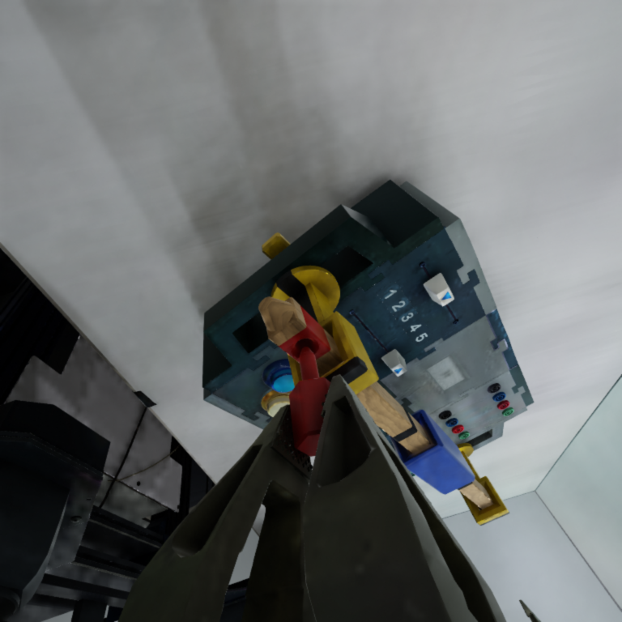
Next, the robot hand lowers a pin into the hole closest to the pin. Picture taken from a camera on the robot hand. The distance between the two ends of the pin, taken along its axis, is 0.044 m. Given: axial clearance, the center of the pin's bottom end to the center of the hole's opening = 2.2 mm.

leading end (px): [305, 348]
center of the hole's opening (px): [305, 348]
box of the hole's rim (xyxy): [292, 339, 317, 357]
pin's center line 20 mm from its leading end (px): [312, 386]
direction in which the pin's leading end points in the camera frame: [-0.14, -0.65, 0.74]
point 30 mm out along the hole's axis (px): [321, 404]
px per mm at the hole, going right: 2.2
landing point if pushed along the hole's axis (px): [304, 345]
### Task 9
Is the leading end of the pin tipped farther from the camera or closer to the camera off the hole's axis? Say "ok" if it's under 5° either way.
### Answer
ok
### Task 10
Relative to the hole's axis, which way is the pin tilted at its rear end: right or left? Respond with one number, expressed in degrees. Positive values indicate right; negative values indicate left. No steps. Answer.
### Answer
-4.8
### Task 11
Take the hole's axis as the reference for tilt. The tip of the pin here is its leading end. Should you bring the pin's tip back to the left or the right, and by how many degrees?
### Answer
The left, 4.8°
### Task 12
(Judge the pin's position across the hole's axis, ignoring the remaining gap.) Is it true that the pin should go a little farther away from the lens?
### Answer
Yes
